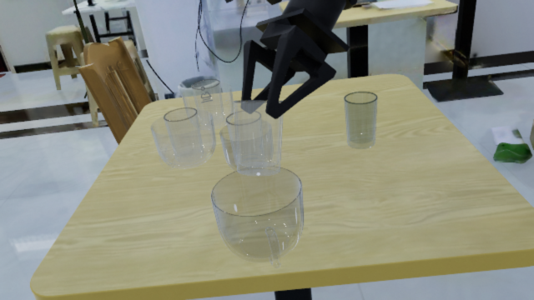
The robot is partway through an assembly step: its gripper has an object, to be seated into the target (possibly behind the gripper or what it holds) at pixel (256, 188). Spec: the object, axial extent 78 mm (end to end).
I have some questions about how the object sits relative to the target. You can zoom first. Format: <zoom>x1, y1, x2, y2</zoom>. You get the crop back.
<zoom>190, 80, 360, 250</zoom>
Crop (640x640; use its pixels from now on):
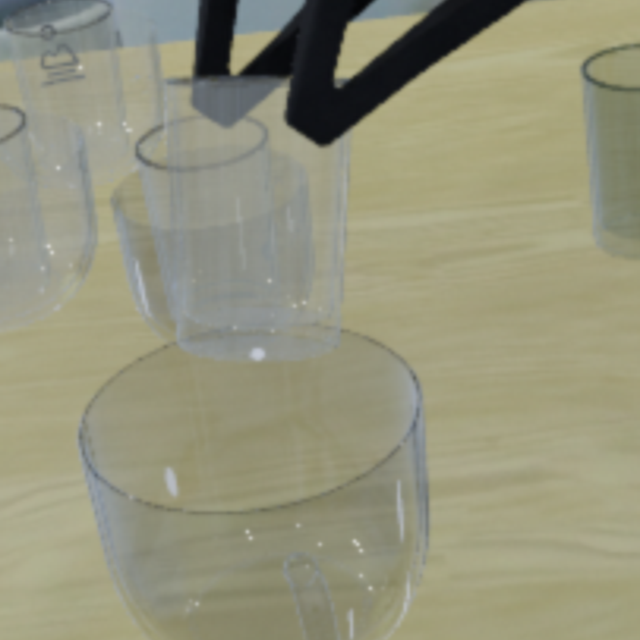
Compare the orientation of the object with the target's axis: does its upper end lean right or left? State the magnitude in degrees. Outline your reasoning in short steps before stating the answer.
Bottom at [258, 347]
50 mm back along its center line: [259, 175]
If it were straight, that would be at [236, 193]
The difference has a component of 25.7 px right
At about 3.57 px/mm, that's 25.7 / 3.57 = 7.2 mm
Its upper end leans asin(7.2 / 50) = 8° that way, so its bottom points left
So: Right, 8°
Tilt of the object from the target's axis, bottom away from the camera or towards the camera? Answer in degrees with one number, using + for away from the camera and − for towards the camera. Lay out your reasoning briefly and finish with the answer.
If it were straight, the object would be seen about 59° from end-on
It's seen about 79° from end-on
Its upper end leans 79 - 59 = 20° away from the camera, so its bottom points towards the camera
So: -20
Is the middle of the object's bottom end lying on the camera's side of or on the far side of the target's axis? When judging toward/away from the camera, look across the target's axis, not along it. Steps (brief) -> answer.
Bottom at [258, 347], target at [249, 409]
Gap along the axis ≈ 18.9 mm
Pushed straight in, it lands at [266, 401]
Its miss has a component of 5.1 px away from the camera
Scale that way ≈ 1.83 px/mm
Offset = 5.1 / 1.83 = 2.8 mm
So: Far side
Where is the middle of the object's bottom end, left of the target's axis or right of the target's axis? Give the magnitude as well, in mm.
Right, 5.3 mm
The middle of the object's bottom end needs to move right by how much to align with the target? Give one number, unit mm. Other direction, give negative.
-5.3
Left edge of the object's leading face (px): [177, 347]
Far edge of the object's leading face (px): [252, 333]
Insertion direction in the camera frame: [0.11, 0.88, 0.46]
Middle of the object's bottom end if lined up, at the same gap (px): [241, 355]
